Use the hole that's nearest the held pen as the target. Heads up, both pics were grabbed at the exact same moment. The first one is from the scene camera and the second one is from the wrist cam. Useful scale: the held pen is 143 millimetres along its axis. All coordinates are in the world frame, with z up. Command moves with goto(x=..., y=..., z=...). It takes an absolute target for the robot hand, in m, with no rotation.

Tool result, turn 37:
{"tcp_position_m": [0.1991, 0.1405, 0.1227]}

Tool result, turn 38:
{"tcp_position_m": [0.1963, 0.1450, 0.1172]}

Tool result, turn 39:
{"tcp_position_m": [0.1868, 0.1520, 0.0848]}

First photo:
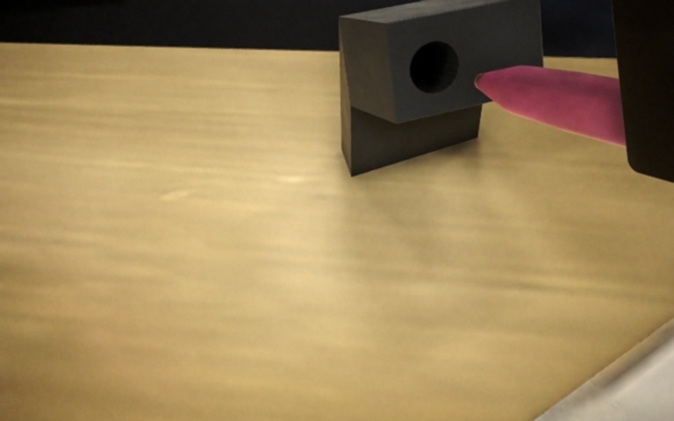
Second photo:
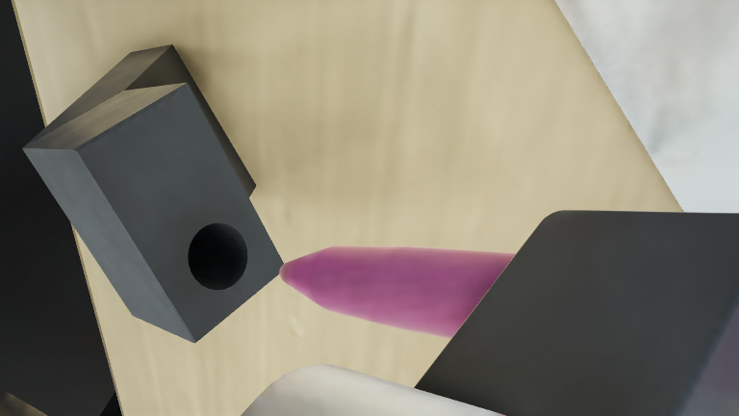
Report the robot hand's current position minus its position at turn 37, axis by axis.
[-0.0123, 0.0115, -0.0379]
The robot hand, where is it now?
[0.1868, 0.1520, 0.0848]
